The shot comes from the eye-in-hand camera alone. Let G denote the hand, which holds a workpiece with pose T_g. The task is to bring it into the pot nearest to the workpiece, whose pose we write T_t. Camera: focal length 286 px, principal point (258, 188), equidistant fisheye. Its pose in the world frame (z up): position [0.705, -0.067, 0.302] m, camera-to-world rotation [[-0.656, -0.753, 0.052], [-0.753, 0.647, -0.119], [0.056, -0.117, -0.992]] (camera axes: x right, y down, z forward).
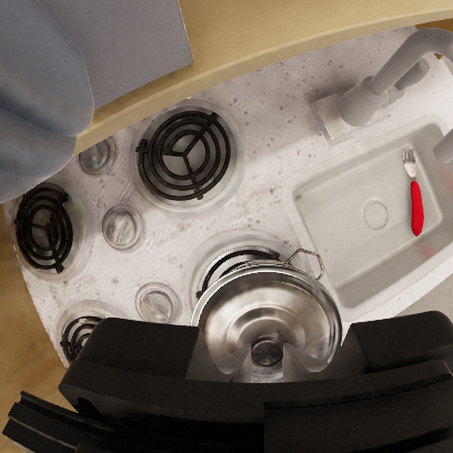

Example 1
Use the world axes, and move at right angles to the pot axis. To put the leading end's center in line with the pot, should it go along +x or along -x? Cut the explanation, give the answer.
-x

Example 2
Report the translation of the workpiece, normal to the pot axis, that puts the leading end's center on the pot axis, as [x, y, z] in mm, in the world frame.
[-15.0, 5.2, 0.0]

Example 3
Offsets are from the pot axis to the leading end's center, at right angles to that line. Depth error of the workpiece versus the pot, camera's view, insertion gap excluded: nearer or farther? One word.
nearer

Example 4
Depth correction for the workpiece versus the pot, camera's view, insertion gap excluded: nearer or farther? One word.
farther

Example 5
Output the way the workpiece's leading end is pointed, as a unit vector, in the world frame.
[-0.05, -0.05, -1.00]

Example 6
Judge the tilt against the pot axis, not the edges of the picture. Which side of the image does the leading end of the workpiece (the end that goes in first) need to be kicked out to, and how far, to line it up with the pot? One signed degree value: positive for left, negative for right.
4.0°

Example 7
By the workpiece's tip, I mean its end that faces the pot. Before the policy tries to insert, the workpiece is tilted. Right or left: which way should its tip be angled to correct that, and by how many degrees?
Left, 4.0 degrees

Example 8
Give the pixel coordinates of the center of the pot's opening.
(264, 311)

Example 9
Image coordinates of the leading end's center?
(266, 337)

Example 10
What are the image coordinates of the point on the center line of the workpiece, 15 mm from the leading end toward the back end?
(266, 348)

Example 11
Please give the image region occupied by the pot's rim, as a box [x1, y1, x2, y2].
[212, 261, 314, 356]

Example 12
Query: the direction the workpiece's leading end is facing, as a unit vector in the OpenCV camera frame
[0.02, 0.12, 0.99]

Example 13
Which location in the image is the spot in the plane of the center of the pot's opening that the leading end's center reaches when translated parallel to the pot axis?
(257, 296)
